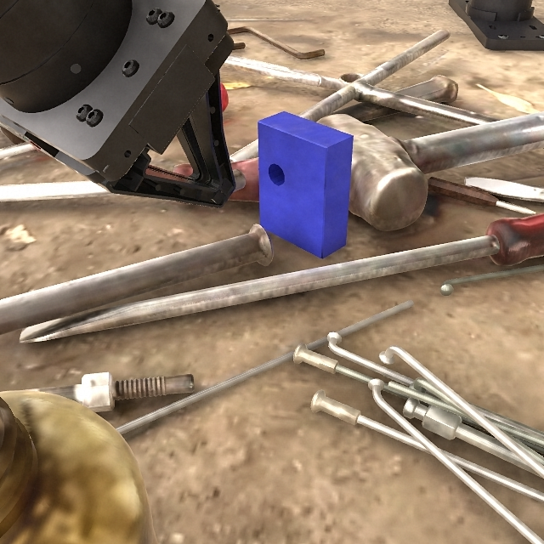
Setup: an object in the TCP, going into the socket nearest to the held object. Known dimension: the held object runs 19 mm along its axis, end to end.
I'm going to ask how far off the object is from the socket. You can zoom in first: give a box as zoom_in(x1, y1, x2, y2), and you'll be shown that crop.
zoom_in(200, 120, 300, 220)
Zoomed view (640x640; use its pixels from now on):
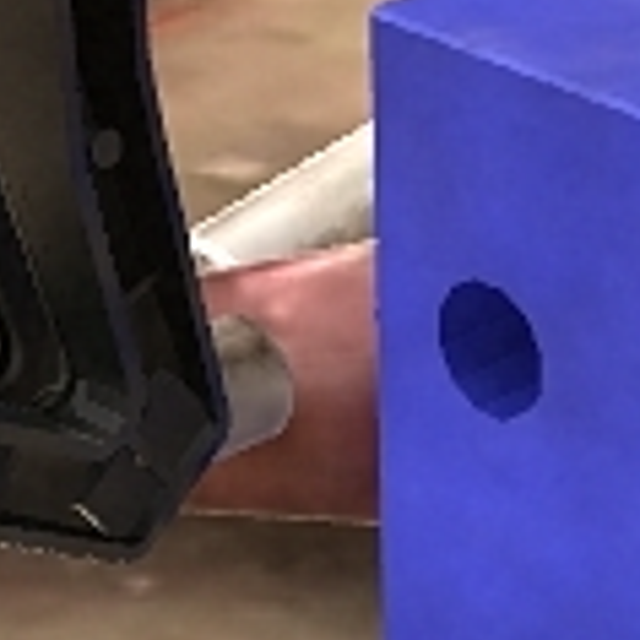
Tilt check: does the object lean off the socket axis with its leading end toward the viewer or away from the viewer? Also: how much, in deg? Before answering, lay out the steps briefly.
If it were straight, the object would be seen about 54° from end-on
It's seen about 54° from end-on
Its tail end leans 54 - 54 = 0°
So: 0°
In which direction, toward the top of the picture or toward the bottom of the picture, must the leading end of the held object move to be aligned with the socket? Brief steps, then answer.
Leading end at (255, 372), socket at (489, 351)
Gap along the axis ≈ 24.5 mm
Pushed straight in, it lands at (482, 273)
Its miss has a component of 74.0 px toward the top of the picture
Scale that way ≈ 12.62 px/mm
Offset = 74.0 / 12.62 = 5.9 mm
So: down
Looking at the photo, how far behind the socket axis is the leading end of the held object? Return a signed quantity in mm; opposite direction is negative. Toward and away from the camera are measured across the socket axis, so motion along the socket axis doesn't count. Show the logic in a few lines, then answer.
Leading end at (255, 372), socket at (489, 351)
Gap along the axis ≈ 24.5 mm
Pushed straight in, it lands at (482, 273)
Its miss has a component of 24.2 px toward the viewer
Scale that way ≈ 7.96 px/mm
Offset = 24.2 / 7.96 = 3.0 mm
So: -3.0
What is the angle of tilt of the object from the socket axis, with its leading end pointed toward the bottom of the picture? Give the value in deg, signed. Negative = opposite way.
1
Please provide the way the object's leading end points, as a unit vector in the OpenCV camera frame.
[0.72, -0.40, 0.57]
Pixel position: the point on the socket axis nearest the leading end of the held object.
(265, 453)
